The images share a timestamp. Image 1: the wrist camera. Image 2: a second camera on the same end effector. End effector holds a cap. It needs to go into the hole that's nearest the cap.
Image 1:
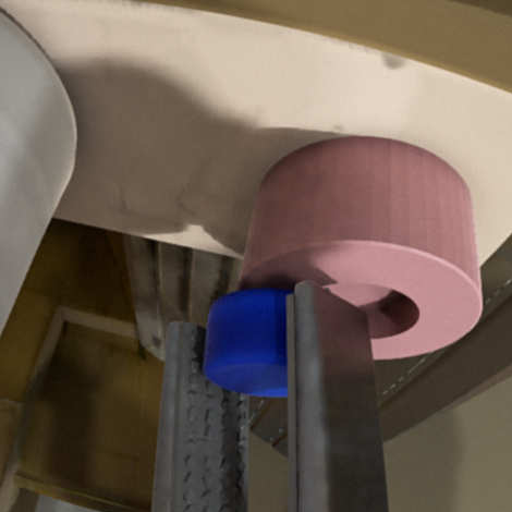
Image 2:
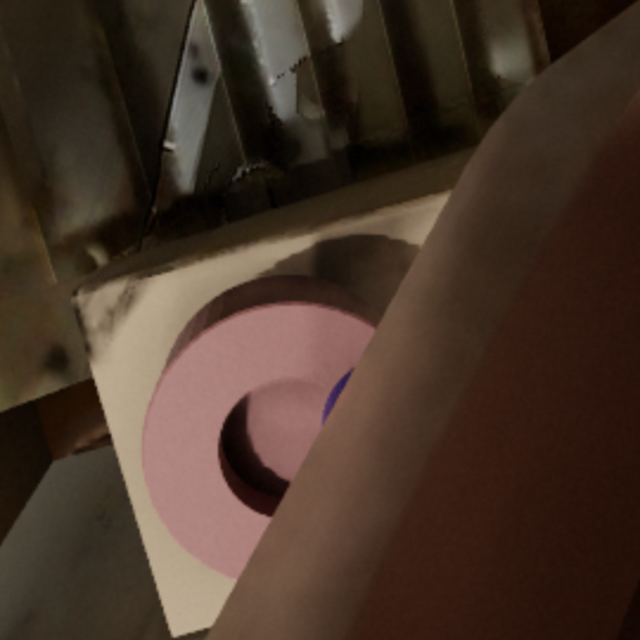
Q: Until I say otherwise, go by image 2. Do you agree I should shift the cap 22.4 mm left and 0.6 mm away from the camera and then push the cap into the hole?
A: Not yet. Swing the cap's rear end 5.7 deg right, pivoting on its leading end. Then make that move, and push it straight in.
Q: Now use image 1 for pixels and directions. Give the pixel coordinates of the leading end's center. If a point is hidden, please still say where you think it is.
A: (271, 317)
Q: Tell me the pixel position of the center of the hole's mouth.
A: (358, 314)
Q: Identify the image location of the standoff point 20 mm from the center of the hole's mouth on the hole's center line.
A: (352, 386)
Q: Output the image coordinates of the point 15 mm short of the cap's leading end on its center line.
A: (267, 373)
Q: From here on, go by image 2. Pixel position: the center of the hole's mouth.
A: (292, 449)
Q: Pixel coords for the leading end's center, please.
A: (395, 427)
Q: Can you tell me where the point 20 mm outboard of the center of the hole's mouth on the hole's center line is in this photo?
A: (297, 492)
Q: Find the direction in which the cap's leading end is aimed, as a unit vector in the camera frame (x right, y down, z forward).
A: [0.02, -0.12, 0.99]
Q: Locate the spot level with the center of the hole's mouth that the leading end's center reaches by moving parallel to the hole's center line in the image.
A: (391, 417)
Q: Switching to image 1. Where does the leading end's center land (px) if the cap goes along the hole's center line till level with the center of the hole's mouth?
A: (274, 298)
